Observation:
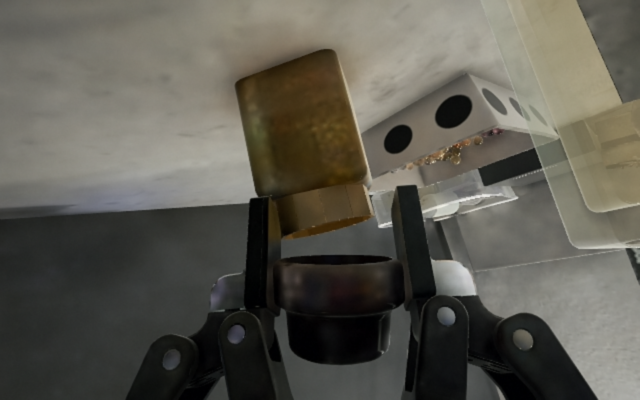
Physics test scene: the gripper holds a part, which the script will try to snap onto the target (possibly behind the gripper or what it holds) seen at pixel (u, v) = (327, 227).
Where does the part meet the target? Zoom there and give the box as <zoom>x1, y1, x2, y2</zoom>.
<zoom>200, 170, 420, 390</zoom>
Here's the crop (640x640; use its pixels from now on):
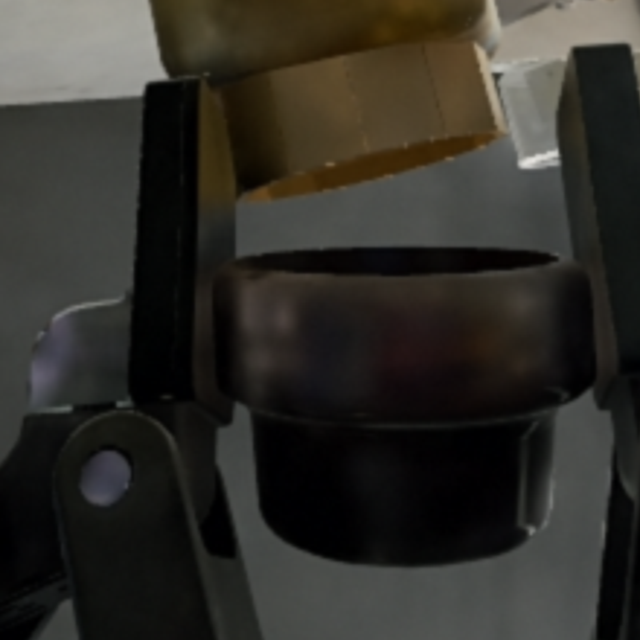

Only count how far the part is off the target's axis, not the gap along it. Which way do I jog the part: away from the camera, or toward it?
away

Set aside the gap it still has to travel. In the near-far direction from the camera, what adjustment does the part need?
Move it farther from the camera.

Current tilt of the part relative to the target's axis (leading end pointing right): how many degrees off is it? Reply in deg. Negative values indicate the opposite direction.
13.3

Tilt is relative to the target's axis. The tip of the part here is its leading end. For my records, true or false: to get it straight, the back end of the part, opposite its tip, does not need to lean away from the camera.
True

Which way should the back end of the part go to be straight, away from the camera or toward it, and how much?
Toward the camera, 5.5 degrees.

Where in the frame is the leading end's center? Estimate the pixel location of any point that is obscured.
(398, 257)

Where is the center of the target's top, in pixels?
(372, 168)

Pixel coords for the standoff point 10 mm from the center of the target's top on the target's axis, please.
(389, 238)

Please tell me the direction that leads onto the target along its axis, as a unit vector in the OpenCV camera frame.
[-0.24, -0.95, 0.18]

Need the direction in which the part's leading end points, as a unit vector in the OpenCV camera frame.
[-0.01, -1.00, 0.08]

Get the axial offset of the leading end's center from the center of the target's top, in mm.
12.8

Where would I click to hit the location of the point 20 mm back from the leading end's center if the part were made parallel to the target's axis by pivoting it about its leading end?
(439, 423)
